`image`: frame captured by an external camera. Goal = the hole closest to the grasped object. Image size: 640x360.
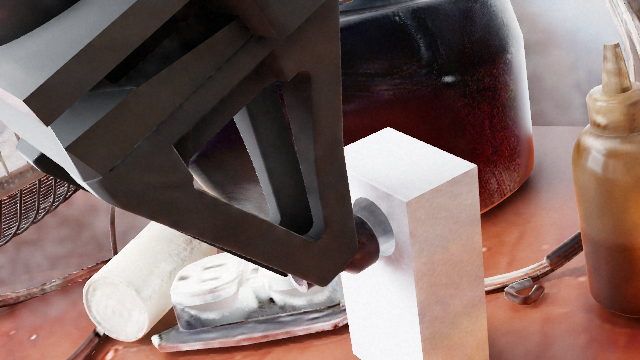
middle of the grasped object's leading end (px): (364, 235)
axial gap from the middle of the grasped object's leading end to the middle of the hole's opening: 3.2 mm
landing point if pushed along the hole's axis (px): (373, 231)
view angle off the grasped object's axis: 63°
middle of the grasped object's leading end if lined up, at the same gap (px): (364, 230)
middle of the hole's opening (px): (373, 226)
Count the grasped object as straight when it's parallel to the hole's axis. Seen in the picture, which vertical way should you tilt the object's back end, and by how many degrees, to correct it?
Up, 2°
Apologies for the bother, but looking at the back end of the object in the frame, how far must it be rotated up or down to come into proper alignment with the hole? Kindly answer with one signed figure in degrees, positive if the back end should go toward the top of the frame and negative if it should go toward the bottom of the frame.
+2°
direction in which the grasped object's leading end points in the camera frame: [0.80, -0.41, 0.44]
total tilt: 2°
